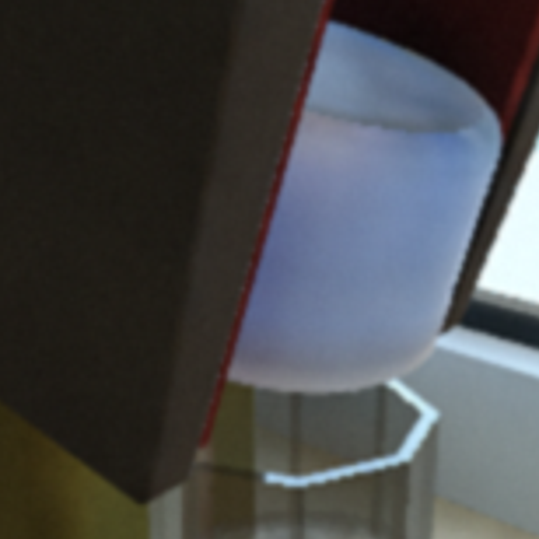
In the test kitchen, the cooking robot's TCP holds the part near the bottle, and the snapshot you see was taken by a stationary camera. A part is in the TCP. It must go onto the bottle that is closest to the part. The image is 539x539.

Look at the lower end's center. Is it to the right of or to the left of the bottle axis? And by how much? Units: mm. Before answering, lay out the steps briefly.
Lower end at [267, 294], bottle at [297, 415]
Gap along the axis ≈ 11.3 mm
Pushed straight on, it lands at [266, 407]
Its miss has a component of 30.7 px left
Scale that way ≈ 10.93 px/mm
Offset = 30.7 / 10.93 = 2.8 mm
=> 2.8 mm left

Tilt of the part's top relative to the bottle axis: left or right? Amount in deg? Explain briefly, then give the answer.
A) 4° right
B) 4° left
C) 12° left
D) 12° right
Lower end at [267, 294]
20 mm back along its center line: [323, 91]
If it were straight, that would be at [270, 72]
The difference has a component of 52.6 px right
At about 12.11 px/mm, that's 52.6 / 12.11 = 4.3 mm
Its top leans asin(4.3 / 20) = 12° that way, so its lower end points left
=> D

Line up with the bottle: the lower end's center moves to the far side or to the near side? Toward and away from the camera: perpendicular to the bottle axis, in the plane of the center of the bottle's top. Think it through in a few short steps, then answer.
Lower end at [267, 294], bottle at [297, 415]
Gap along the axis ≈ 11.3 mm
Pushed straight on, it lands at [266, 407]
Its miss has a component of 8.2 px to the far side
Scale that way ≈ 4.48 px/mm
Offset = 8.2 / 4.48 = 1.8 mm
=> Near side

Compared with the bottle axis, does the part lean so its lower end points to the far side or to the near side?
Far side

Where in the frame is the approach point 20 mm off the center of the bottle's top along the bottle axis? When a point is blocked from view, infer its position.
[301, 206]

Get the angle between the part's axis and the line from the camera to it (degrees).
61

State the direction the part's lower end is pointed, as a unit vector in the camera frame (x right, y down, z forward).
[-0.33, 0.86, 0.40]
